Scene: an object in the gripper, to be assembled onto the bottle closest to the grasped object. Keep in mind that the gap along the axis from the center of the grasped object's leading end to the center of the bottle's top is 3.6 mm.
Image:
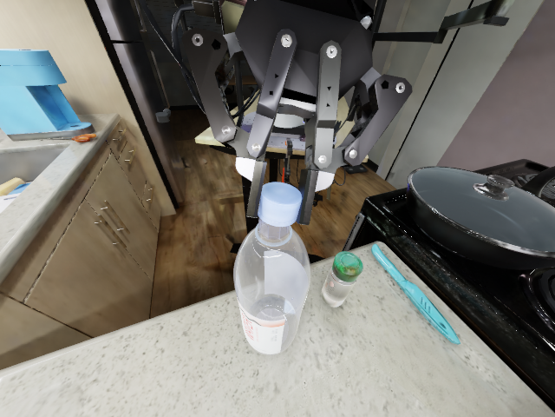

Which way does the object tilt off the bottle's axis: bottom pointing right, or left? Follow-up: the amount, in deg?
left, 7.9°

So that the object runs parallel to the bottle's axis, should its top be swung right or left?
left

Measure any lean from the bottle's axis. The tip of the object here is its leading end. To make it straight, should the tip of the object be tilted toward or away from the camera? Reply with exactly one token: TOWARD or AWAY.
AWAY

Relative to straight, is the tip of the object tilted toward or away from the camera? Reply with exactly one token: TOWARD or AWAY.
TOWARD

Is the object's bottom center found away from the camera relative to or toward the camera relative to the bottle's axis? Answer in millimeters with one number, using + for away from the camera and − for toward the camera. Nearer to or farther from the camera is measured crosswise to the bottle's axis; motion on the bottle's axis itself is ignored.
-1.1

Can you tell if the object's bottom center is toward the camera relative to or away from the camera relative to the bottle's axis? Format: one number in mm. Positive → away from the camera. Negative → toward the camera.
-1.1
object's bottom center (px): (277, 213)
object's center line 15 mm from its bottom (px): (280, 196)
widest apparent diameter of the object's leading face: 41 px
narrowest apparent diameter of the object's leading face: 24 px
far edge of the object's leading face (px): (277, 201)
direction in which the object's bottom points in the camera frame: [-0.17, 0.79, 0.58]
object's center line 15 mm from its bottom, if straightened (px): (277, 197)
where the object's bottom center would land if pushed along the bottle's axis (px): (276, 216)
